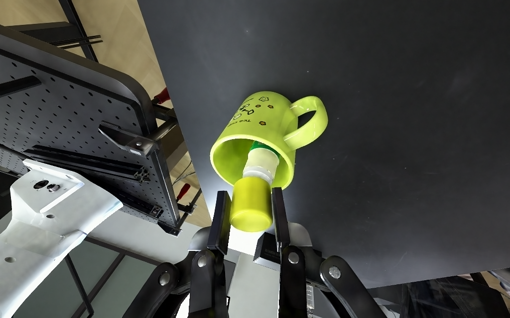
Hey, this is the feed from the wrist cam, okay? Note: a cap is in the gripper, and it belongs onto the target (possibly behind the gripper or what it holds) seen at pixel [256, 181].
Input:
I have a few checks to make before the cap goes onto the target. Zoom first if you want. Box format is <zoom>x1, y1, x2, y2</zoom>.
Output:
<zoom>210, 150, 310, 250</zoom>
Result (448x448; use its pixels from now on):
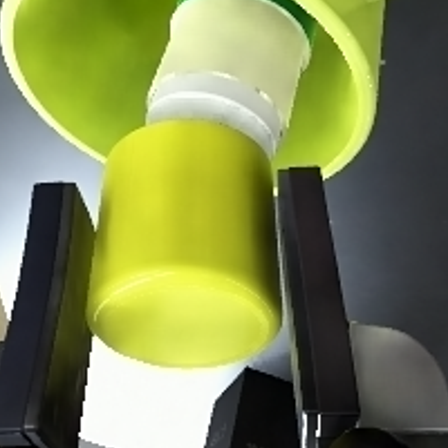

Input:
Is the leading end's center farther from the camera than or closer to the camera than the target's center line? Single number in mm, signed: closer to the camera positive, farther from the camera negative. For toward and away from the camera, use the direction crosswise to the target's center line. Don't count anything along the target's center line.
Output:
-5

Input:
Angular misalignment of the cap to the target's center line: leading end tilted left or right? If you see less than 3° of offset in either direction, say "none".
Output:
left

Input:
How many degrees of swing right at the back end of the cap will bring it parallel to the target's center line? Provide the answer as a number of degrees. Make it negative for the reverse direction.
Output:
-12.8

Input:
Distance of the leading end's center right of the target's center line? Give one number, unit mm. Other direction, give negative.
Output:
-2

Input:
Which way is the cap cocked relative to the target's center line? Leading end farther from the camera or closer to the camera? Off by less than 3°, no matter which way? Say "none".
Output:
farther

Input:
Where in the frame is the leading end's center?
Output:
(188, 175)

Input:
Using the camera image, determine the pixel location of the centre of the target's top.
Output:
(208, 140)

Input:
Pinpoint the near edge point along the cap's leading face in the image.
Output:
(202, 119)

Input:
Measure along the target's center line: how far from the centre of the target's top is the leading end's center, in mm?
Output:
5 mm

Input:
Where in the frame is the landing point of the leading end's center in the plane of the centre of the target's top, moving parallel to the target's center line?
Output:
(195, 152)
